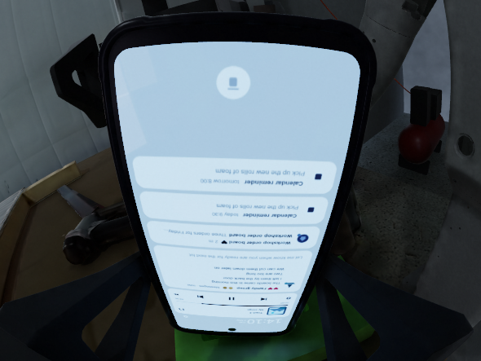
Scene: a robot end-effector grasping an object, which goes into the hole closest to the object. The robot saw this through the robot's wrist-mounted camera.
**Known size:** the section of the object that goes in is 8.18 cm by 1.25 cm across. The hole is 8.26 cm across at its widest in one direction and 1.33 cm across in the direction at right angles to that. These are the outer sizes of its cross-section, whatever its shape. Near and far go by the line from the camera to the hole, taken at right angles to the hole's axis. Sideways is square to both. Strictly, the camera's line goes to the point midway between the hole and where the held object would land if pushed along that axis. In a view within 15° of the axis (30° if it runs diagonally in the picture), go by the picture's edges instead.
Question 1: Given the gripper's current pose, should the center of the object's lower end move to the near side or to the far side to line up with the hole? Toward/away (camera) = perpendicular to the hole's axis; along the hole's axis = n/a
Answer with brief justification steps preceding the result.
Bottom at x=232, y=330, hole at x=254, y=321
Gap along the axis ≈ 10.5 mm
Pushed straight in, it lands at x=235, y=335
Its miss has a component of 3.7 px to the near side
Scale that way ≈ 1.17 px/mm
Offset = 3.7 / 1.17 = 3.2 mm
Answer: Far side
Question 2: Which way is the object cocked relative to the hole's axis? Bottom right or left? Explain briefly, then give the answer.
Bottom at x=232, y=330
50 mm back along its center line: x=232, y=295
If it were straight, that would be at x=208, y=296
The difference has a component of 21.5 px right
At about 1.86 px/mm, that's 21.5 / 1.86 = 11.6 mm
Its rear end leans asin(11.6 / 50) = 13° that way, so its bottom points left
Answer: Left
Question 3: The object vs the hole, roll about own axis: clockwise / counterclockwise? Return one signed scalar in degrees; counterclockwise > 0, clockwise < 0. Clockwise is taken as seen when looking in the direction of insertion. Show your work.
Across its bottom, its midline runs from x=183, y=326 to x=280, y=329
Matched to the hole, that would run from x=183, y=335 to x=278, y=321
So it's rolled about 13° clockwise
Answer: -13
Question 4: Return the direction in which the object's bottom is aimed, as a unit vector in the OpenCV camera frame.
[-0.02, 0.89, 0.45]
